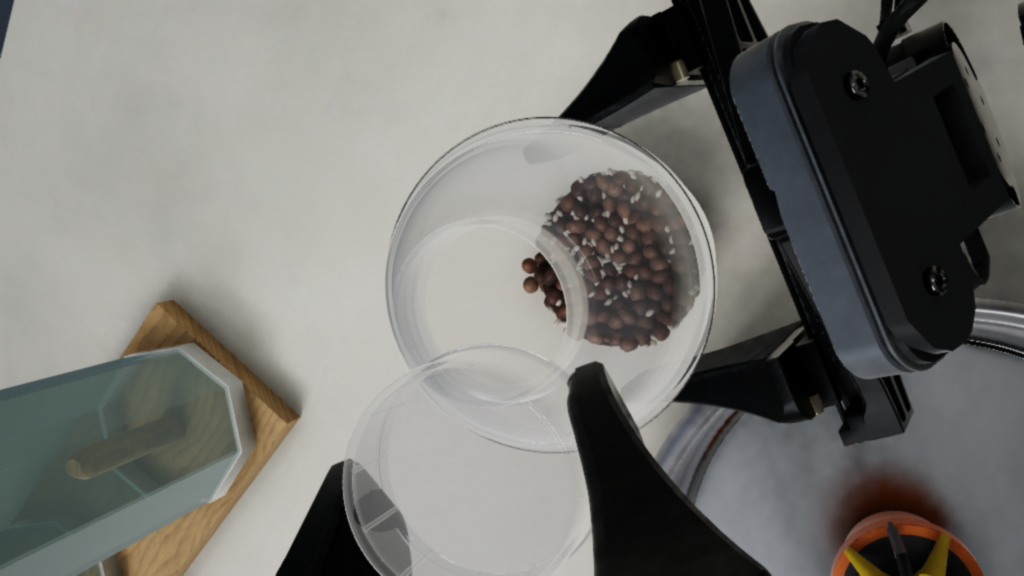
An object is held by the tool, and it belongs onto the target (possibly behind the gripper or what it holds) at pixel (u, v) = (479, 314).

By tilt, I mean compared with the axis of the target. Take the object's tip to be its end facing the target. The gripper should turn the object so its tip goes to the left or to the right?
So the tip goes to the right.
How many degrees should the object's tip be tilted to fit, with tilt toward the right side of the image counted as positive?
3.0°
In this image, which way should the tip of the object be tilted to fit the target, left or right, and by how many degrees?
Right, 3.0 degrees
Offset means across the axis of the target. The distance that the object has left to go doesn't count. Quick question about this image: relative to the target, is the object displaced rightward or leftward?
It's displaced rightward.
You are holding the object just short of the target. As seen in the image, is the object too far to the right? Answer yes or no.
Yes
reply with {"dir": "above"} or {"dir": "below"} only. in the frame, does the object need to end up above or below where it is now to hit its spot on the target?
{"dir": "above"}
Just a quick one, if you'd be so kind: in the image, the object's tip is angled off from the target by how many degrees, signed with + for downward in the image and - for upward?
+6.6°
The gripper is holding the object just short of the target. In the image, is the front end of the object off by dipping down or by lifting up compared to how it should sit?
down
